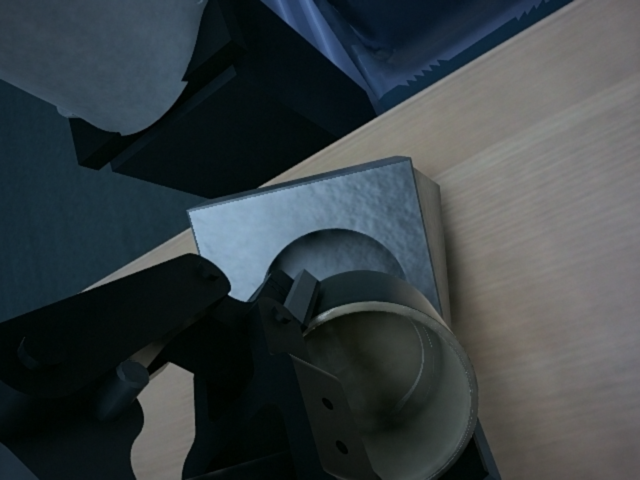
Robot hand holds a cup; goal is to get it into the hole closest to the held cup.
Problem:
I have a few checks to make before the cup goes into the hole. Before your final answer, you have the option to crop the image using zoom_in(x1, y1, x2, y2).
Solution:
zoom_in(180, 80, 540, 440)
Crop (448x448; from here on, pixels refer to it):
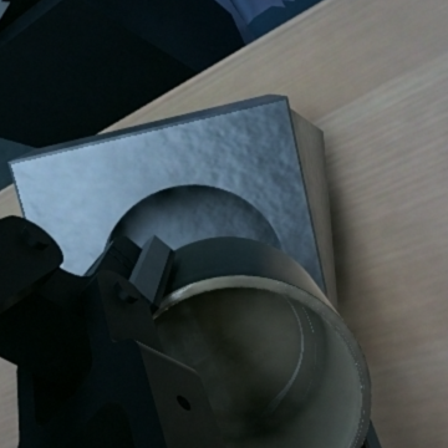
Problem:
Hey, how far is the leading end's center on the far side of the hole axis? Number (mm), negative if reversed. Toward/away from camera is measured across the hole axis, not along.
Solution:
8.3
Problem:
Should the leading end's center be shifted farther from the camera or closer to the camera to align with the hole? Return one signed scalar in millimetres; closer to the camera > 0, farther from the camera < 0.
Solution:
8.3
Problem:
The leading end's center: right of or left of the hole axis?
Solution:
Right
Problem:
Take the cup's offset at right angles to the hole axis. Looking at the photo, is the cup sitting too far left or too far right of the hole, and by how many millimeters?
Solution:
Too far right, 7.4 mm
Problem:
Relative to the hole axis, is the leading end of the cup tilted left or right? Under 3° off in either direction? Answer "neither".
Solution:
neither
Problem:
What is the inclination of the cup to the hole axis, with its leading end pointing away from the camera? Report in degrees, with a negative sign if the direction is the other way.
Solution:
0
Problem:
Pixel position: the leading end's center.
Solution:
(226, 335)
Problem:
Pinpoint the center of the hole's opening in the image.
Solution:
(192, 276)
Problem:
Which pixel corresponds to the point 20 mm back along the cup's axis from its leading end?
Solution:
(231, 367)
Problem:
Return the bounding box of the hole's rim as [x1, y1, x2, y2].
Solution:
[100, 184, 285, 363]
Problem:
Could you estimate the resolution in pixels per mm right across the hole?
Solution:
3.2
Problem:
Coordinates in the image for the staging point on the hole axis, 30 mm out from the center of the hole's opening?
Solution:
(195, 308)
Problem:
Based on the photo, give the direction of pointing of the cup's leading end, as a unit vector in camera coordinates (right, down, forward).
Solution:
[0.01, -0.17, 0.98]
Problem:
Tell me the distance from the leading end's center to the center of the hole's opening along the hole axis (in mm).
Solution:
30.3
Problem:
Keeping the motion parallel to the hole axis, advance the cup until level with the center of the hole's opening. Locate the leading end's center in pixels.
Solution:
(219, 298)
